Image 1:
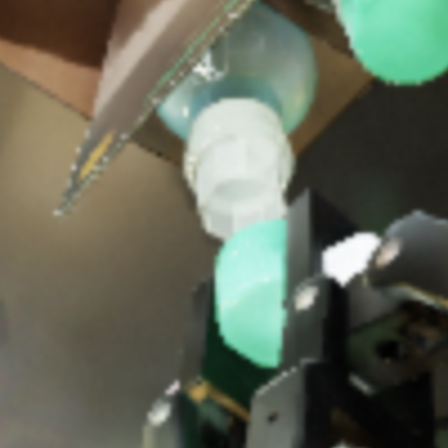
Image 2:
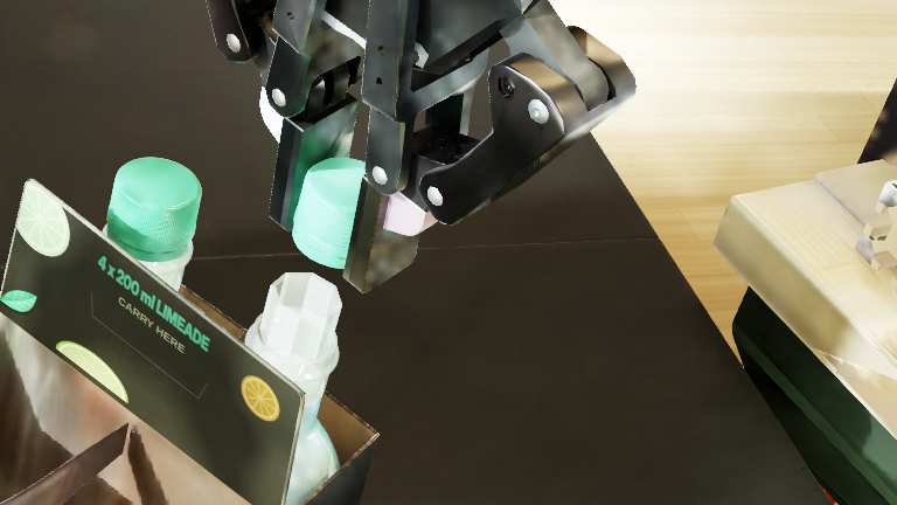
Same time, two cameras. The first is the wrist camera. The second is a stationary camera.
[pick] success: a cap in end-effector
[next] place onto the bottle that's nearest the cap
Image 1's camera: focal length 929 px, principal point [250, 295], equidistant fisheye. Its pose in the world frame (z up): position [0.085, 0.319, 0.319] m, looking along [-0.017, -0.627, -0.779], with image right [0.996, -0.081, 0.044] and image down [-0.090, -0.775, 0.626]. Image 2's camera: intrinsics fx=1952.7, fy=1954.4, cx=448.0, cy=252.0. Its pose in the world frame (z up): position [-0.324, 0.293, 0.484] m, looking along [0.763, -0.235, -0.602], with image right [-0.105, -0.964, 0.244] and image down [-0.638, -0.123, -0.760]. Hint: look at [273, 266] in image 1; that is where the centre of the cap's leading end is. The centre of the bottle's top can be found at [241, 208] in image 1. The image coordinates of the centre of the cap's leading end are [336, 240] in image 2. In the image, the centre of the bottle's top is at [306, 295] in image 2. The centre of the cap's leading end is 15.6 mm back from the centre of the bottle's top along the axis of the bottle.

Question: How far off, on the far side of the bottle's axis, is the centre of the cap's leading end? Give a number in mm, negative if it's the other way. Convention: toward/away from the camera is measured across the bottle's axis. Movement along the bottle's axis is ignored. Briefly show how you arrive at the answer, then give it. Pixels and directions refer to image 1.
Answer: Image 1: leading end at [273, 266], bottle at [241, 208]
Image 2: leading end at [336, 240], bottle at [306, 295]
Let g be the gap along the axis, d the offset away from image 1's camera, and s the offset to the right in image 1
s ≈ 6.0 mm
In image 1 it looks 13.0 mm out along the axis: 0.55 g + 0.83 d - 0.02 s = 13.0
In image 2 it looks 16.4 mm out along the axis: 0.77 g + 0.13 d + 0.62 s = 16.4
Solving: g = 15.5 mm, d = 5.5 mm
Final answer: 5.5

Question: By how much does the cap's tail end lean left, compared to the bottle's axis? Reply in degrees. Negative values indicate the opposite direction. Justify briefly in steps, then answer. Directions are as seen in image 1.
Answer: Leading end at [273, 266]
10 mm back along its center line: [277, 294]
If it were straight, that would be at [276, 295]
The difference has a component of 0.5 px right
At about 4.8 px/mm, that's 0.5 / 4.8 = 0.1 mm
Its tail end leans asin(0.1 / 10) = 1° that way, so its leading end points left
Final answer: -1
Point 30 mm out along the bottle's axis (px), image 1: [246, 290]
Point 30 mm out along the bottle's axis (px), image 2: [329, 210]
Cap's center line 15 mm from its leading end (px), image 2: [347, 197]
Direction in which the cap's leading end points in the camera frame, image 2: [-0.23, 0.77, 0.59]
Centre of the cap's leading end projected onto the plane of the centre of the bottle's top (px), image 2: [324, 283]
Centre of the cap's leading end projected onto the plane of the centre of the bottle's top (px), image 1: [269, 225]
